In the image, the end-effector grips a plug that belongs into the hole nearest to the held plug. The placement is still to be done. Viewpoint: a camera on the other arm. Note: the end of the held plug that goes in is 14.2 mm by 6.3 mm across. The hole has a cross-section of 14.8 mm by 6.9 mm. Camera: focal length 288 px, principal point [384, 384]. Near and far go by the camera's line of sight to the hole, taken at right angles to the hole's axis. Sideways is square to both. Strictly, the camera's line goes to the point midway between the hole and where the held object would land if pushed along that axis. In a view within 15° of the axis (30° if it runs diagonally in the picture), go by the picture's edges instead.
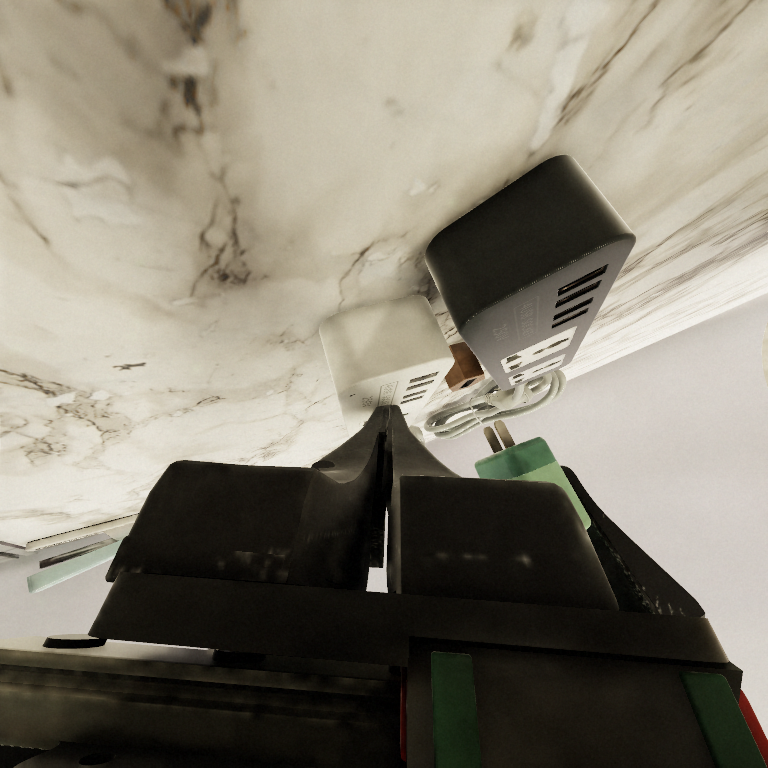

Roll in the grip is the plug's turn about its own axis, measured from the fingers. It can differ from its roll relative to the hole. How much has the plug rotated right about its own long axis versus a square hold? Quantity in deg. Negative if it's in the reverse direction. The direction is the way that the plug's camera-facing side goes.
1
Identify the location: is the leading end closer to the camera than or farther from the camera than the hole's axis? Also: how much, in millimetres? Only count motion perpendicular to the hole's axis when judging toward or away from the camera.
Can't tell exactly from this view: somewhere between 17.0 mm closer and 4.0 mm closer. A closer look or another angle would help.
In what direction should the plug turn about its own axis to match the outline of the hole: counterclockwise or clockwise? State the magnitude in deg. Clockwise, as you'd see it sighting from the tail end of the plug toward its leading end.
counterclockwise, 4°
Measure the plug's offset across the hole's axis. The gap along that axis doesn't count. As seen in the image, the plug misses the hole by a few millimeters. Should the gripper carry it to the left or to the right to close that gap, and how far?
To the left, 3.0 mm
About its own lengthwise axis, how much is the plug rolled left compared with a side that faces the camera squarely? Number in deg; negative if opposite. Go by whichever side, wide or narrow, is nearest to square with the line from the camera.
-34
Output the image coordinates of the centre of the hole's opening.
[467, 383]
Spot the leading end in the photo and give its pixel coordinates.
[491, 423]
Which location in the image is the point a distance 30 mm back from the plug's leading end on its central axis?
[516, 473]
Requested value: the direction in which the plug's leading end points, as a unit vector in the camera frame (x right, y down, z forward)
[-0.34, -0.87, 0.35]
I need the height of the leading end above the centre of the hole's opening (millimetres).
29.7 mm
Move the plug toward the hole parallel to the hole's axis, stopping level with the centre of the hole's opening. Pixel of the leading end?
[471, 379]
